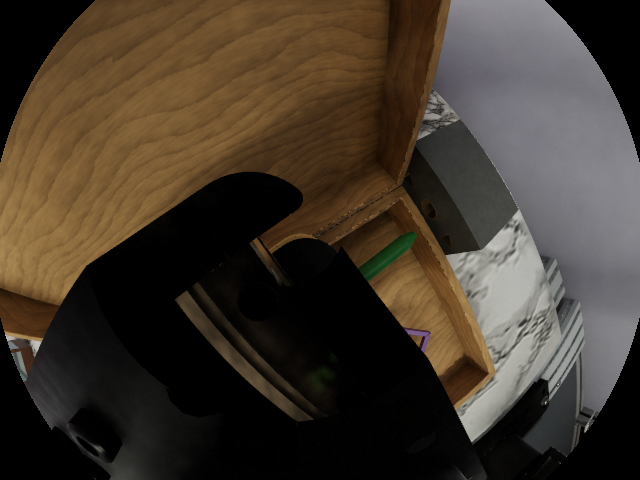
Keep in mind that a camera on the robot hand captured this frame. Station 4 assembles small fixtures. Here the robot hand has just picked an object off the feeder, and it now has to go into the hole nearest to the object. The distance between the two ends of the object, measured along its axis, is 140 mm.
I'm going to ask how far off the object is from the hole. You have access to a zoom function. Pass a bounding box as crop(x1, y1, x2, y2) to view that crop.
crop(350, 170, 450, 270)
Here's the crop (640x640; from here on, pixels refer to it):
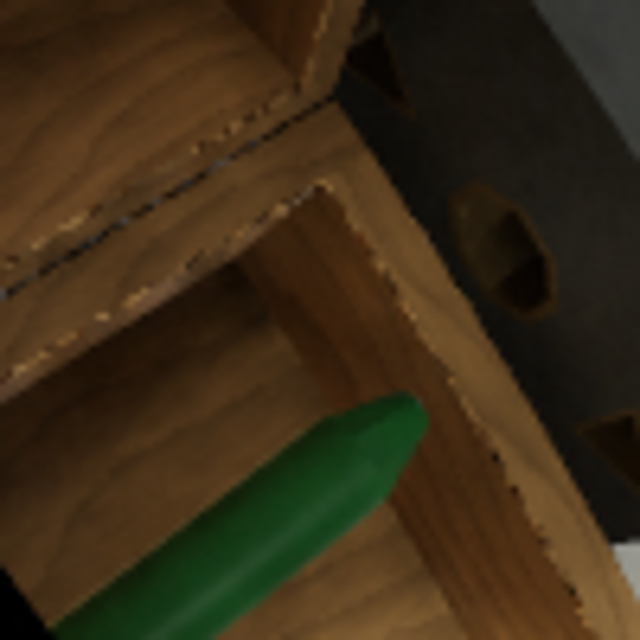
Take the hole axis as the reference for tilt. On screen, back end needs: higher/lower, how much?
Higher, 3°
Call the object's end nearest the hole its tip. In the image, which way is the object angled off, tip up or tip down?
Tip up
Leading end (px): (413, 408)
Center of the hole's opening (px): (502, 253)
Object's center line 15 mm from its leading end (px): (285, 511)
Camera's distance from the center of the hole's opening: 13.3 cm
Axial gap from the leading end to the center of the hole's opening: 15.5 mm
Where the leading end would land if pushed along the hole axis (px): (535, 317)
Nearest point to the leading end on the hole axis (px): (377, 342)
